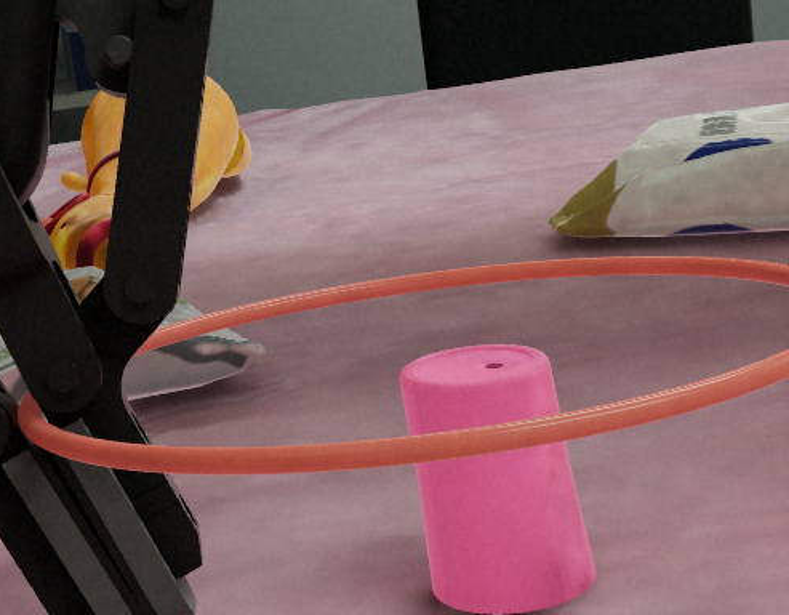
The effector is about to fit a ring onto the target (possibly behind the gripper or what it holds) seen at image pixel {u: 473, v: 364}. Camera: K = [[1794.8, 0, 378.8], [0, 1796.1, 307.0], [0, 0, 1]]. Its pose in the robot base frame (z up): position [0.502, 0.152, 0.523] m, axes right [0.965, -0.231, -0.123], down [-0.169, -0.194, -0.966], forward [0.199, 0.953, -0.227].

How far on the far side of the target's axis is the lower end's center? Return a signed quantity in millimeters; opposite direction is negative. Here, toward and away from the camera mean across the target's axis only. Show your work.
Lower end at (436, 356), target at (473, 364)
Gap along the axis ≈ 6.1 mm
Pushed straight on, it lands at (440, 389)
Its miss has a component of 21.0 px closer to the camera
Scale that way ≈ 1.5 px/mm
Offset = 21.0 / 1.5 = 14.0 mm
So: -14.0
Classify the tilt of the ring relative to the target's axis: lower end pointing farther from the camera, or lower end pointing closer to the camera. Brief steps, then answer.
Lower end at (436, 356)
10 mm back along its center line: (429, 300)
If it were straight, that would be at (429, 301)
The difference has a component of 0.7 px farther from the camera
At about 1.3 px/mm, that's 0.7 / 1.3 = 0.5 mm
Its upper end leans asin(0.5 / 10) = 3° that way, so its lower end points closer to the camera
So: Closer
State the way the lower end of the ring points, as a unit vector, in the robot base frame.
[0.00, -0.06, -1.00]
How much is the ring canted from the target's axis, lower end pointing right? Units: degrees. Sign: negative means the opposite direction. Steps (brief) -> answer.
Lower end at (436, 356)
10 mm back along its center line: (429, 300)
If it were straight, that would be at (429, 301)
The difference has a component of 0.6 px left
At about 5.75 px/mm, that's 0.6 / 5.75 = 0.1 mm
Its upper end leans asin(0.1 / 10) = 1° that way, so its lower end points right
So: +1
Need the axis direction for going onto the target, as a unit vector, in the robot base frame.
[0.00, 0.00, -1.00]
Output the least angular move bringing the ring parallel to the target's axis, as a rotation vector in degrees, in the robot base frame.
[3, 0, 0]
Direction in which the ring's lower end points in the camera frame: [0.13, 0.98, 0.17]
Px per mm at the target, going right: 5.5
